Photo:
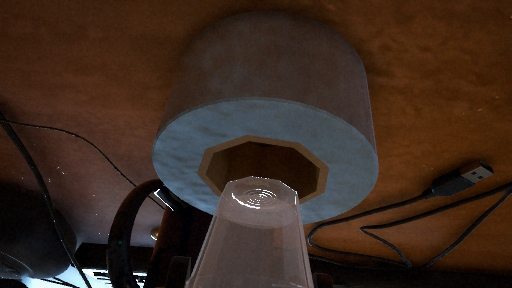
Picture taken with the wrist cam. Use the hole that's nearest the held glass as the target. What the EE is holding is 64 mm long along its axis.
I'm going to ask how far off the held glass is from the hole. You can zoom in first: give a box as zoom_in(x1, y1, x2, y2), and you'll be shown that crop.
zoom_in(120, 68, 340, 288)
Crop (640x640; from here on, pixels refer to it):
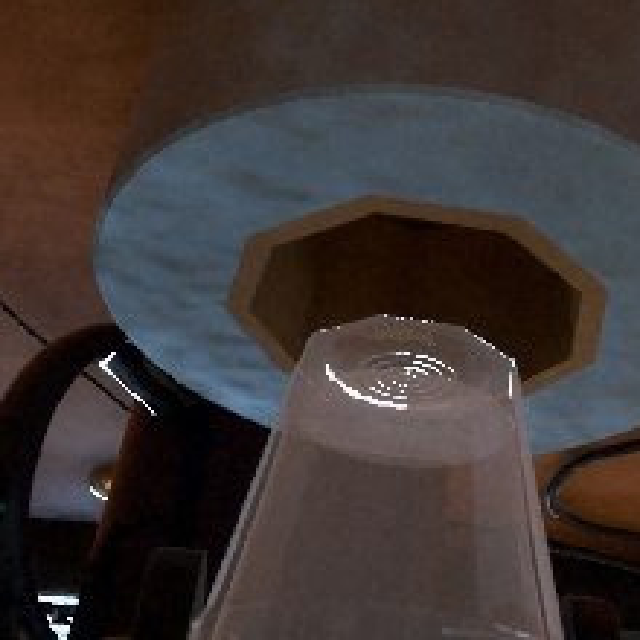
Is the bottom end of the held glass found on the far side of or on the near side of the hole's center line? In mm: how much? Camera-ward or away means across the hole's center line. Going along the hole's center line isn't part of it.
11.8 mm to the far side
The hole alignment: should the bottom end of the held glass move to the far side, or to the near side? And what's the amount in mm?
11.8 mm to the near side
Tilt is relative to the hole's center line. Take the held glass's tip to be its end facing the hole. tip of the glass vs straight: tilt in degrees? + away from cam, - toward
-2°
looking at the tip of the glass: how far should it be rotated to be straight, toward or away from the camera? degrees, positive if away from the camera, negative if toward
+2°
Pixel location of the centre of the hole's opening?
[415, 318]
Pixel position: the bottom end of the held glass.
[406, 370]
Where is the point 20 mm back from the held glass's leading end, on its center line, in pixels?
[395, 498]
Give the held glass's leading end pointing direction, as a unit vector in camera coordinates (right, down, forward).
[0.09, -0.81, 0.58]
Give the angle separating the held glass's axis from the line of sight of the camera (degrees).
62
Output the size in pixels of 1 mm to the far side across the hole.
3.8
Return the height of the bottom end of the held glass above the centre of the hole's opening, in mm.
1.8
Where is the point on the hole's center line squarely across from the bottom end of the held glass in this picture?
[414, 328]
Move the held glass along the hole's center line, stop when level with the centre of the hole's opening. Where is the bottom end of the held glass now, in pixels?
[407, 360]
